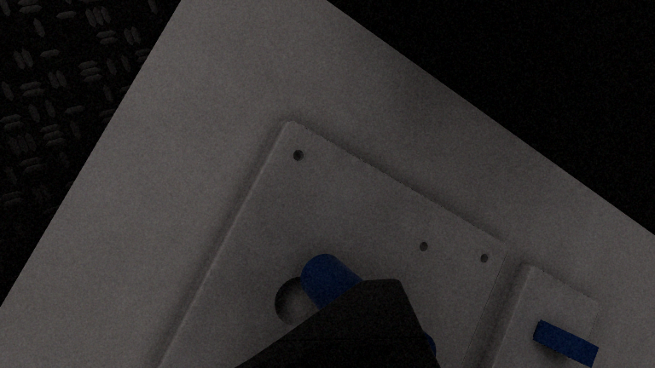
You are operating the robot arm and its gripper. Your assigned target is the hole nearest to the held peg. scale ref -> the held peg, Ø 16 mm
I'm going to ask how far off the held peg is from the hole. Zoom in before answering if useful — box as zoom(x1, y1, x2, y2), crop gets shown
zoom(180, 168, 380, 368)
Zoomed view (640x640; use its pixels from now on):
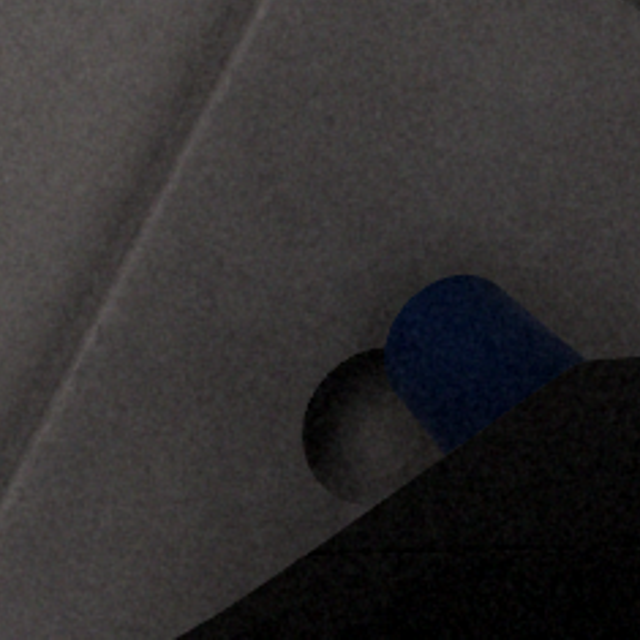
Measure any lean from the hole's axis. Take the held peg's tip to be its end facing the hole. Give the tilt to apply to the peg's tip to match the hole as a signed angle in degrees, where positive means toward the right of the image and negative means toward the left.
+7°
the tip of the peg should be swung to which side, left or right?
right
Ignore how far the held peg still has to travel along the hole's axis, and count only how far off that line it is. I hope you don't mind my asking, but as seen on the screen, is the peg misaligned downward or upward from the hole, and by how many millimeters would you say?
Upward, 9.6 mm
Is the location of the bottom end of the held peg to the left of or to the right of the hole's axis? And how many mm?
6.8 mm right
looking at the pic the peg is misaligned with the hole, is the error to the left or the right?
to the right
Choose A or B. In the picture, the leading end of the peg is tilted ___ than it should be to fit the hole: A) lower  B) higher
B
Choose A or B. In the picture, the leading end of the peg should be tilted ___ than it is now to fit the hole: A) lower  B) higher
A
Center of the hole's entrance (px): (381, 427)
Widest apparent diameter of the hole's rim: 164 px
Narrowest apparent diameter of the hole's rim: 145 px
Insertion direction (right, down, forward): [-0.32, -0.02, 0.95]
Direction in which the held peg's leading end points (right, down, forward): [-0.43, -0.20, 0.88]
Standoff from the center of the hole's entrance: 3.5 mm
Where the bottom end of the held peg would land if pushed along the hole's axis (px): (441, 334)
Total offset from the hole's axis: 11.8 mm
